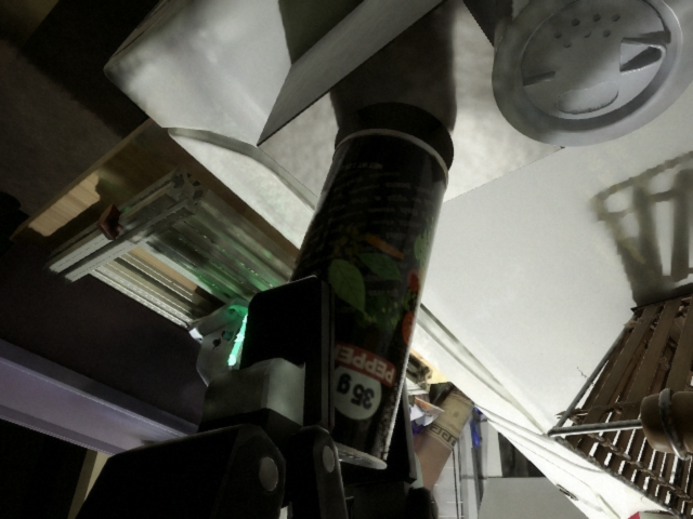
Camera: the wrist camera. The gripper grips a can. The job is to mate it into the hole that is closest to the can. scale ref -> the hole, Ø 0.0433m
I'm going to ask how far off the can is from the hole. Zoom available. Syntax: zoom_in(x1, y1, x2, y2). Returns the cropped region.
zoom_in(200, 50, 620, 470)
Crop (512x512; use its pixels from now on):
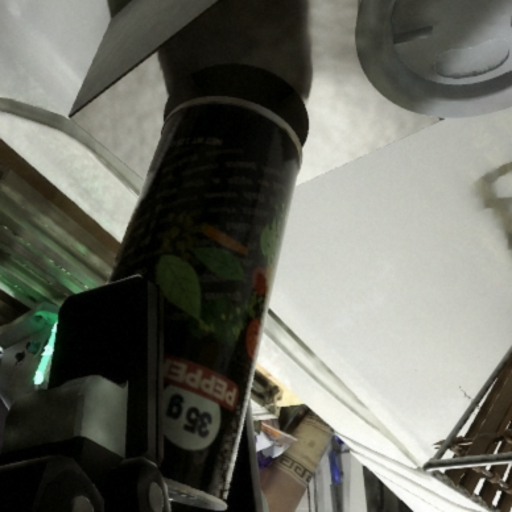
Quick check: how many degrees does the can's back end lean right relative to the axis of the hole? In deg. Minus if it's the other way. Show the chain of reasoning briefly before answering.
Leading end at [231, 147]
50 mm back along its center line: [185, 305]
If it were straight, that would be at [206, 294]
The difference has a component of 19.5 px left
At about 4.22 px/mm, that's 19.5 / 4.22 = 4.6 mm
Its back end leans asin(4.6 / 50) = 5° that way, so its leading end points right
=> -5
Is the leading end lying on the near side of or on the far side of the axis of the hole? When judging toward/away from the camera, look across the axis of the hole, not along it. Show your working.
Leading end at [231, 147], hole at [234, 126]
Gap along the axis ≈ 12.0 mm
Pushed straight in, it lands at [235, 120]
Its miss has a component of 6.7 px to the near side
Scale that way ≈ 2.65 px/mm
Offset = 6.7 / 2.65 = 2.5 mm
=> near side
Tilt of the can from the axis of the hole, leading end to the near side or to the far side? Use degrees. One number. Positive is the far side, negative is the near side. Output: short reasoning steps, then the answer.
If it were straight, the can would be seen about 42° from end-on
It's seen about 52° from end-on
Its back end leans 52 - 42 = 10° to the far side, so its leading end points to the near side
=> -10
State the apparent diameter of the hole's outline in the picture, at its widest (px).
146 px
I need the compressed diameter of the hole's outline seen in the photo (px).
114 px
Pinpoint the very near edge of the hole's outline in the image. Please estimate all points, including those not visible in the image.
[245, 64]
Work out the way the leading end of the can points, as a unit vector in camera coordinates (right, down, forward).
[0.27, -0.85, 0.45]
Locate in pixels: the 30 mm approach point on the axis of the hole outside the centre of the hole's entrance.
[222, 200]
